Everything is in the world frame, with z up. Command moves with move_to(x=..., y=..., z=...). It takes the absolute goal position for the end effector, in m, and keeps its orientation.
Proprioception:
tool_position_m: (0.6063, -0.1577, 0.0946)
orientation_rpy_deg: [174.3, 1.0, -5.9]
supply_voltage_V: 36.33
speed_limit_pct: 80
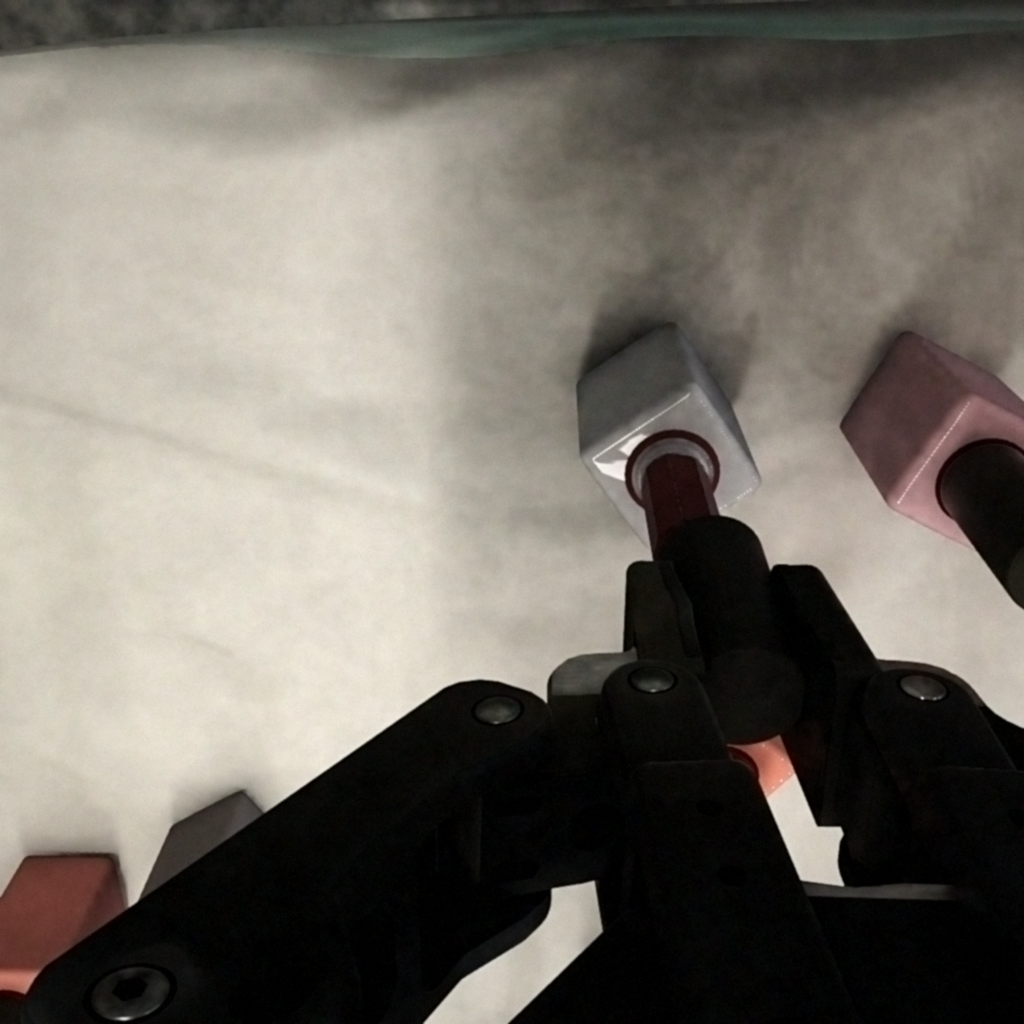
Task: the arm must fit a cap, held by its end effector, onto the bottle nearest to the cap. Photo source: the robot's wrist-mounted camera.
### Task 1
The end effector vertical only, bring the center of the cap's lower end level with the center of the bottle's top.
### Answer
move_to(x=0.6063, y=-0.1577, z=0.0874)
